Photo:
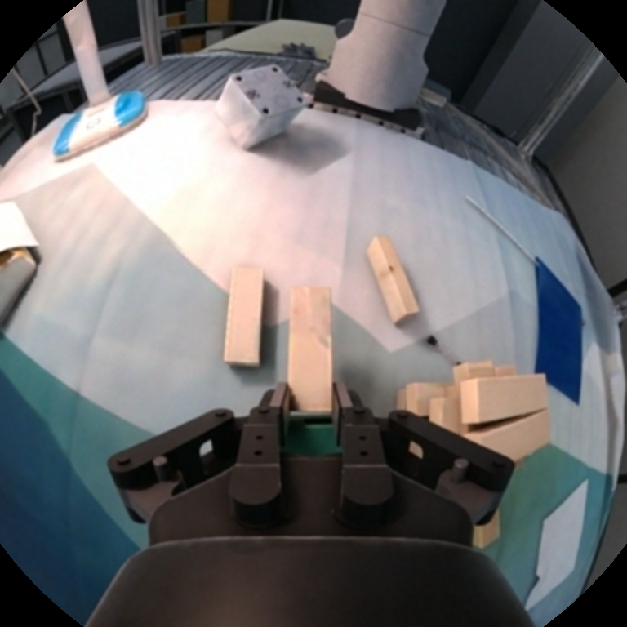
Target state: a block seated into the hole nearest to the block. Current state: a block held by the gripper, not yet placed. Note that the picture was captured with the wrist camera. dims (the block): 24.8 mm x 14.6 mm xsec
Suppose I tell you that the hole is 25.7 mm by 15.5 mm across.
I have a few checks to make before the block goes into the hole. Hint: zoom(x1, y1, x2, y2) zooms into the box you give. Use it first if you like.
zoom(230, 250, 430, 450)
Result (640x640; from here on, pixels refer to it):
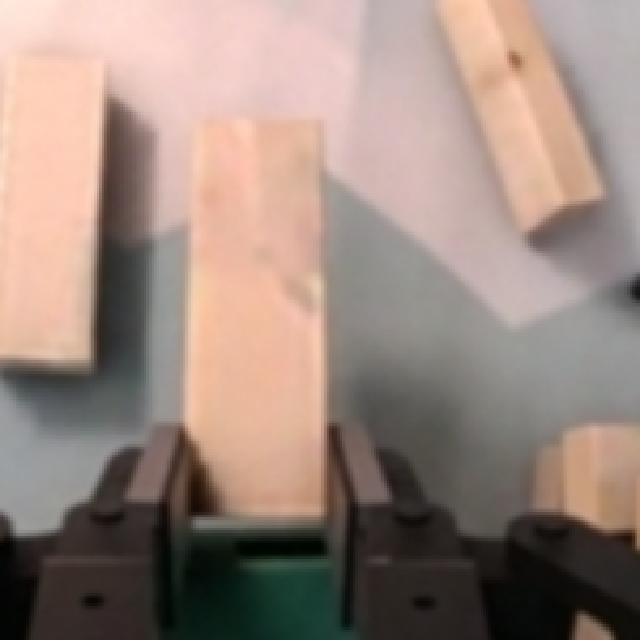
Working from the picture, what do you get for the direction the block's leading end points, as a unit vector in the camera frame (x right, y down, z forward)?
[-0.01, 0.94, -0.35]
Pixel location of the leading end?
(257, 517)
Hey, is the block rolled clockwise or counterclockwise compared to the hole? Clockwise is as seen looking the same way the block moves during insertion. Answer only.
Clockwise
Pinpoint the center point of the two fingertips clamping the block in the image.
(259, 487)
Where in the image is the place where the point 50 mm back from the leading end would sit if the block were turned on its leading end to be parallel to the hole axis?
(263, 241)
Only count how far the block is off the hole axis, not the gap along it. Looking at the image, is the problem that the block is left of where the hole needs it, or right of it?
It's left of it.
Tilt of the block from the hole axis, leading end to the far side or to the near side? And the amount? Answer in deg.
Near side, 11°
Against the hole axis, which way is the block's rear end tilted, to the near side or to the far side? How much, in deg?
Far side, 11°
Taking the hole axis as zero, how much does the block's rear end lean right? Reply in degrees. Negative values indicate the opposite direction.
-1
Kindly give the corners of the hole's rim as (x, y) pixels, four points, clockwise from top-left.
(231, 539), (362, 535), (385, 554), (242, 559)
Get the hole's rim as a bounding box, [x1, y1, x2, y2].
[231, 535, 385, 559]
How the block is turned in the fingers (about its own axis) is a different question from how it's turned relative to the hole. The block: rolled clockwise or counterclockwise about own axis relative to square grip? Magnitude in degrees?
Clockwise, 5°
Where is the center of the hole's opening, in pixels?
(306, 547)
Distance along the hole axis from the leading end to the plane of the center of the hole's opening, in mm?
6.4 mm
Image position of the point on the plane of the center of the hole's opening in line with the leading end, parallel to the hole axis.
(257, 551)
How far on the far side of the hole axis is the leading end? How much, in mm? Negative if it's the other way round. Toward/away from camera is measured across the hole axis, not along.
-3.6
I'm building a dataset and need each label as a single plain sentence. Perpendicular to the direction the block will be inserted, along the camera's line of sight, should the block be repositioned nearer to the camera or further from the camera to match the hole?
It should be repositioned further from the camera.
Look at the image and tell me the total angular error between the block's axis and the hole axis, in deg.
11°
